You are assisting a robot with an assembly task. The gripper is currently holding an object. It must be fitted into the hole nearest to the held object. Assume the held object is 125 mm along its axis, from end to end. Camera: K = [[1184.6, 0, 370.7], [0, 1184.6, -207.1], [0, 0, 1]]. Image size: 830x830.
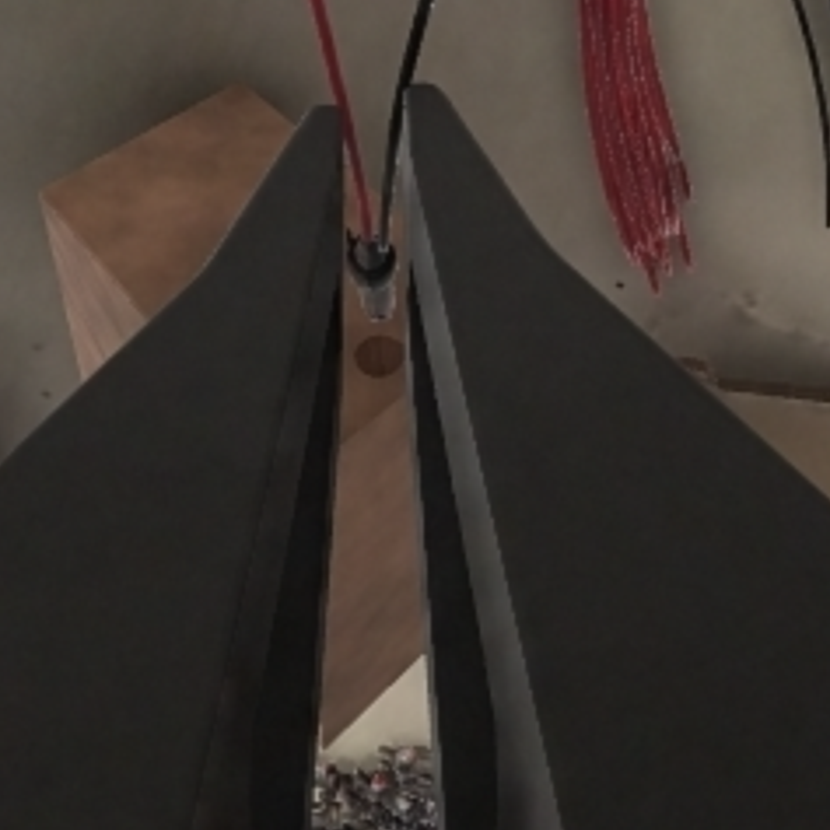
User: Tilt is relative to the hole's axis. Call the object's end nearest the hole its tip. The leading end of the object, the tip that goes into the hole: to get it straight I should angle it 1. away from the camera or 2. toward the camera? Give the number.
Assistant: 2
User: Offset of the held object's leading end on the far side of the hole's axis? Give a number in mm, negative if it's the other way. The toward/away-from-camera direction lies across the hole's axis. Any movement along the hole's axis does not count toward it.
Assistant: -9.0
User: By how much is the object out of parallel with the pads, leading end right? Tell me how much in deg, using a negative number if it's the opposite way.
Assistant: +3
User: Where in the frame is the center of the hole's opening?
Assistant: [382, 355]
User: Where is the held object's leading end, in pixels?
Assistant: [379, 308]
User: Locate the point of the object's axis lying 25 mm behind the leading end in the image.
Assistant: [366, 209]
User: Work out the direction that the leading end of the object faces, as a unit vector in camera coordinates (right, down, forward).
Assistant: [0.06, 0.71, 0.70]
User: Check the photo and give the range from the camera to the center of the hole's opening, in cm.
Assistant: 17.2 cm
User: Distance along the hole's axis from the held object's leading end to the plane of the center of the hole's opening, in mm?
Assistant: 18.7 mm
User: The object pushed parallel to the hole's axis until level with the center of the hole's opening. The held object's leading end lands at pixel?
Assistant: [387, 417]
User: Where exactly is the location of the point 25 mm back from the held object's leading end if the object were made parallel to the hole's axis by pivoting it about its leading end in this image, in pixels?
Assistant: [366, 143]
